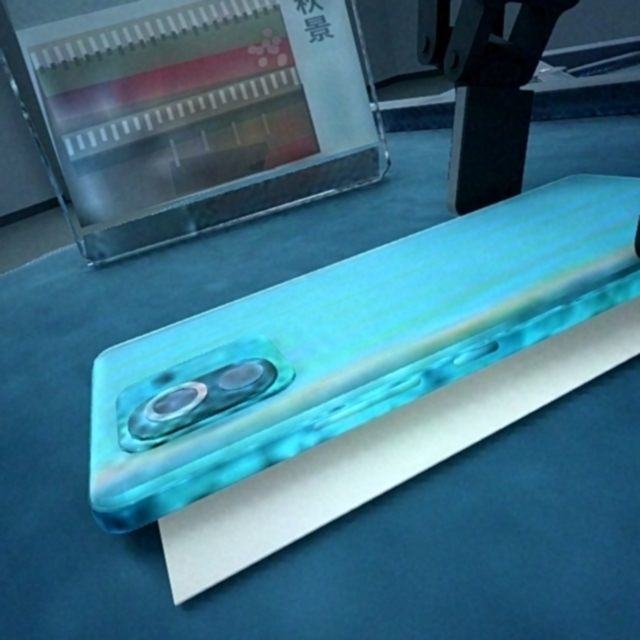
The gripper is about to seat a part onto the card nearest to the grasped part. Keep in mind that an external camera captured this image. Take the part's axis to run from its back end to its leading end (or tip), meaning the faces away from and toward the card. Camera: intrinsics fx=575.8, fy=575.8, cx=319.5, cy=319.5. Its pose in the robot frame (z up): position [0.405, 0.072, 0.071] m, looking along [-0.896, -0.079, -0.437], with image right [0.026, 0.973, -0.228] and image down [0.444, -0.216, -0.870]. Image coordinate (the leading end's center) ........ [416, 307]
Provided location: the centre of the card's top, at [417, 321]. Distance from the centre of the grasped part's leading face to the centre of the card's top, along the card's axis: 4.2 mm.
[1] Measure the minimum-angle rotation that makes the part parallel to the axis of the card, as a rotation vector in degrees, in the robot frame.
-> [-2, 3, 0]
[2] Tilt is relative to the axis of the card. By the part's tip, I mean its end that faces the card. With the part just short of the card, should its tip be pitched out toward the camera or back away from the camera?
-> Back away from the camera
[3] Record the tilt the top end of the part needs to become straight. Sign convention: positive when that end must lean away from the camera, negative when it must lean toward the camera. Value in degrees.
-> -2.6°
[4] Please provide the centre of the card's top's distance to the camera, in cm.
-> 14.6 cm
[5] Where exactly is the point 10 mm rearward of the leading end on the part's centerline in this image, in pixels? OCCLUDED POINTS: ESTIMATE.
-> [408, 270]
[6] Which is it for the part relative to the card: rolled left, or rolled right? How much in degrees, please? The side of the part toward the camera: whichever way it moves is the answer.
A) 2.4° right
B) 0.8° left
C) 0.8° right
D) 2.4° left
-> D
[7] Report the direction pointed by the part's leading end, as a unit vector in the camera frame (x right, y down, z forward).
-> [0.27, 0.88, 0.39]
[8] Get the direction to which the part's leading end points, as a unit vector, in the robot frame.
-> [0.05, 0.04, -1.00]
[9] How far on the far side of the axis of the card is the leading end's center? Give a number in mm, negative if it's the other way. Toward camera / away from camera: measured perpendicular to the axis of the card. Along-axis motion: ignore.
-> 0
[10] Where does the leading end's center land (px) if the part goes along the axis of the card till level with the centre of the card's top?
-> [419, 321]
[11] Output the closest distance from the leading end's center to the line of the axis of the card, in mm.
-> 1 mm
